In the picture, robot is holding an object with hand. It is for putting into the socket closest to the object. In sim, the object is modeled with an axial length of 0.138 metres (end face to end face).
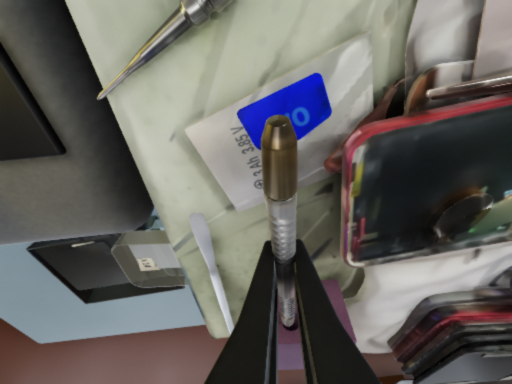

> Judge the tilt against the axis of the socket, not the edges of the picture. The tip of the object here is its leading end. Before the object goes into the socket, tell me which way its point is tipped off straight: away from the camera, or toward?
Away

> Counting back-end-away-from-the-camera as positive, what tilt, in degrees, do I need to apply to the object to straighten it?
11 degrees

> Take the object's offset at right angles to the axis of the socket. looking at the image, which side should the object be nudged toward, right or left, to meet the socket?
right

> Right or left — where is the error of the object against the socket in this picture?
Left

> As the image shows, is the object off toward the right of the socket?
No

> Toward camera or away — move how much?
2 mm away from the camera.

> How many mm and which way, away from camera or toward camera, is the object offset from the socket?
2 mm toward the camera.

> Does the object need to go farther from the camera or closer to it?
Farther from the camera, by 2 mm.
